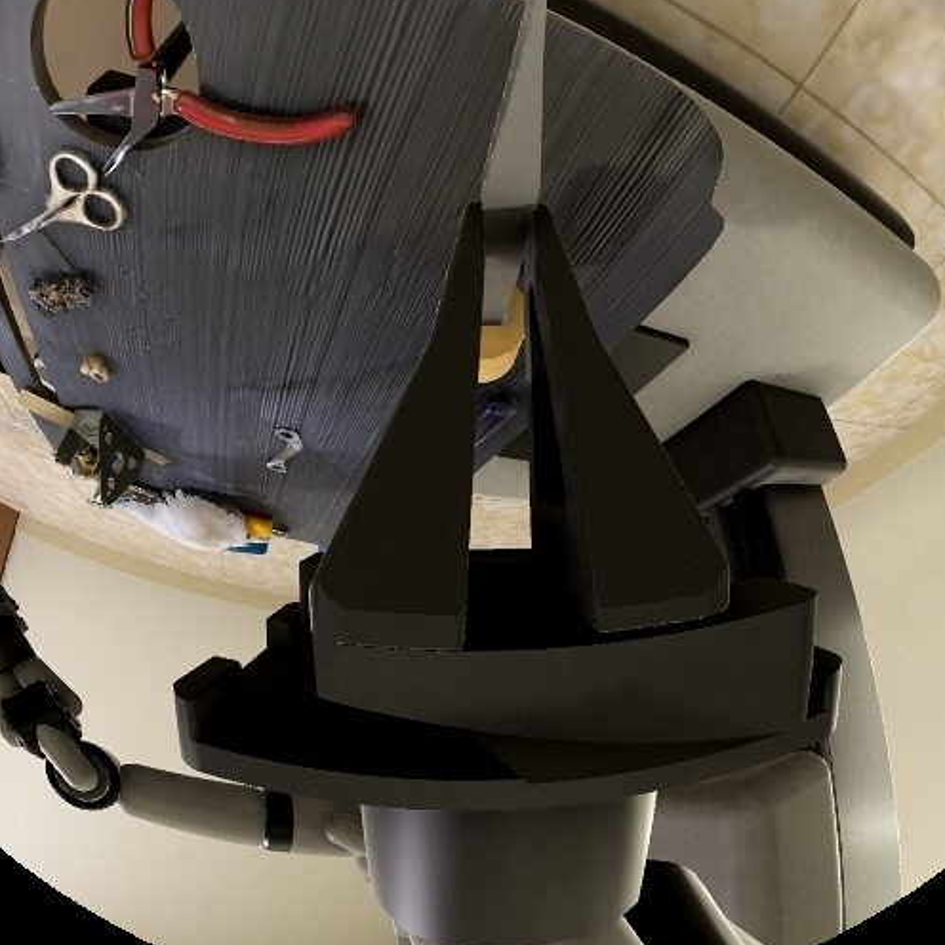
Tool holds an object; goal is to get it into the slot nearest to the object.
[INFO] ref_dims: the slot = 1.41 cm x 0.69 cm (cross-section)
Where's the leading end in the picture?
(491, 315)
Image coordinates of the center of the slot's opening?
(482, 314)
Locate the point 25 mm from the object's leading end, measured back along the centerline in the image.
(496, 282)
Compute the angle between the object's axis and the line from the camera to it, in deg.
20
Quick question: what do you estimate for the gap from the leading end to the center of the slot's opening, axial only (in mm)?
0.5
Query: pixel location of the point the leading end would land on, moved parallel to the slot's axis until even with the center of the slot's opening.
(491, 315)
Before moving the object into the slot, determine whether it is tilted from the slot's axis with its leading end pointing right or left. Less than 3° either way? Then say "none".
none
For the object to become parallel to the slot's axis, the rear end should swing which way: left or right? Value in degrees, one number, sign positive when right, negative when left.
-1
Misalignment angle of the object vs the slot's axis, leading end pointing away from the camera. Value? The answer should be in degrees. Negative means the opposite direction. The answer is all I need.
-4
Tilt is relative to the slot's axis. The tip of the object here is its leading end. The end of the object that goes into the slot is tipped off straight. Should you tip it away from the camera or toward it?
away
